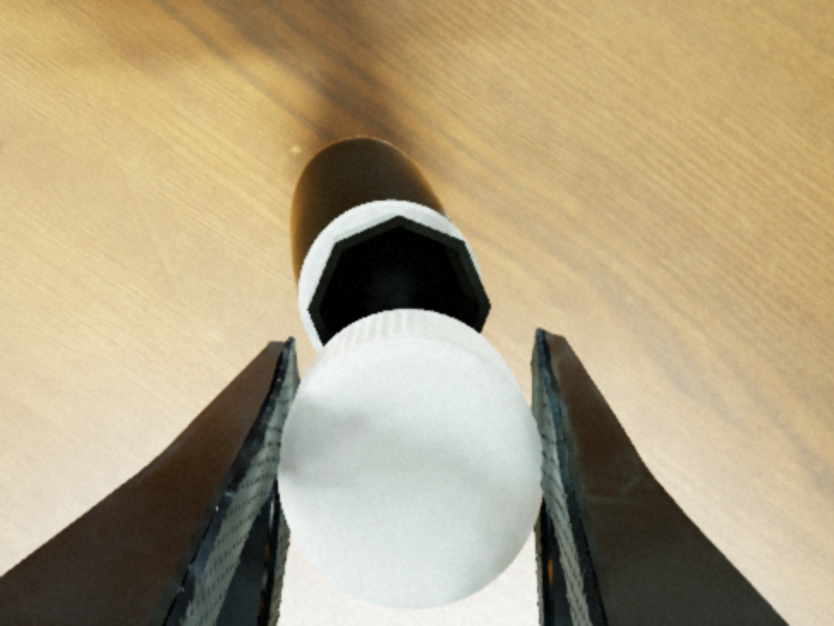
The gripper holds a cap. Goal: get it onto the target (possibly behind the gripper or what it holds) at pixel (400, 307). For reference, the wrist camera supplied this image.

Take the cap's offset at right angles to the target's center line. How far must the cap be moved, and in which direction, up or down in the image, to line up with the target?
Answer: 14.9 mm up
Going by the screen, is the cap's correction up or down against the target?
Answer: The correction is up on the screen.
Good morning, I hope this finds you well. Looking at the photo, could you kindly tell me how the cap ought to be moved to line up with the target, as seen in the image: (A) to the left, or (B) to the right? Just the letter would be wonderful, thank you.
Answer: A
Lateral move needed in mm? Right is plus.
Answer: -0.7 mm
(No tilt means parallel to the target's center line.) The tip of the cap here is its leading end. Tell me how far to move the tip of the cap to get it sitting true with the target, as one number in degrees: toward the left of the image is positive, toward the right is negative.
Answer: 5.2°
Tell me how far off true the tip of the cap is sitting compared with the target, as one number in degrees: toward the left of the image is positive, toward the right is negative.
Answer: -5.2°
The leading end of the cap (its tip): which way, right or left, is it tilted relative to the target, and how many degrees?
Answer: Right, 5.2°
